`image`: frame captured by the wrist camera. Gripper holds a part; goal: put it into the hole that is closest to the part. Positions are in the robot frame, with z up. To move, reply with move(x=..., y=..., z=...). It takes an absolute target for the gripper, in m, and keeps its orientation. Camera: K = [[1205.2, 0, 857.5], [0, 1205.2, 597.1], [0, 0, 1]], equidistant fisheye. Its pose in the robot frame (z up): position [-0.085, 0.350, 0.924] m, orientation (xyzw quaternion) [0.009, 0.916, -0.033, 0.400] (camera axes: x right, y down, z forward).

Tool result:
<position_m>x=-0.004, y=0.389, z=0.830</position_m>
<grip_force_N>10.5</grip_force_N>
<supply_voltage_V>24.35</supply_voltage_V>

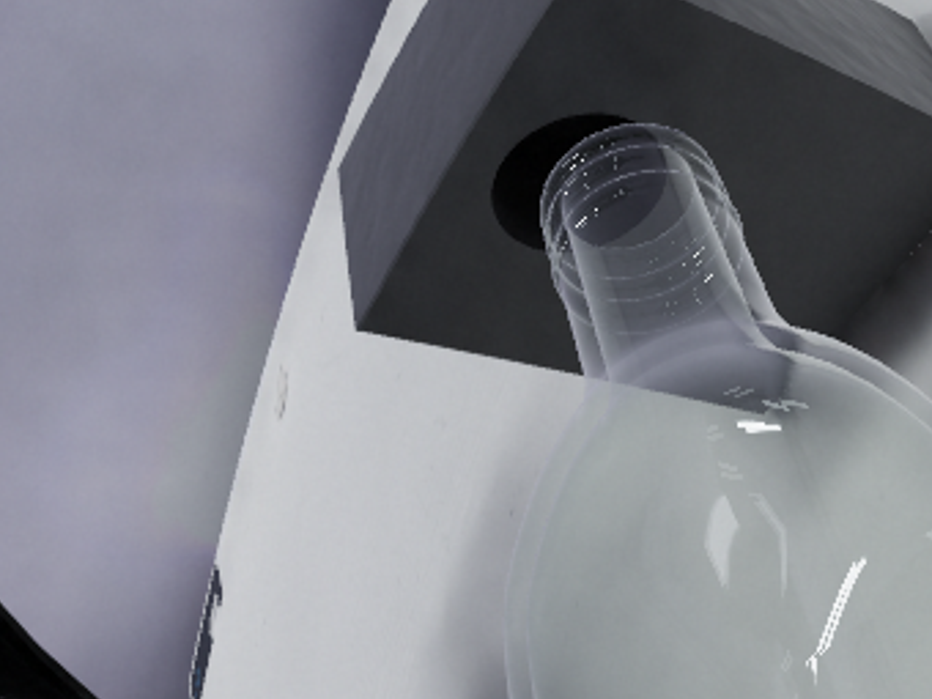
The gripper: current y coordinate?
0.389 m

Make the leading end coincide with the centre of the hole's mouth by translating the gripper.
move(x=0.008, y=0.384, z=0.832)

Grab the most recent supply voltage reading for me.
24.35 V
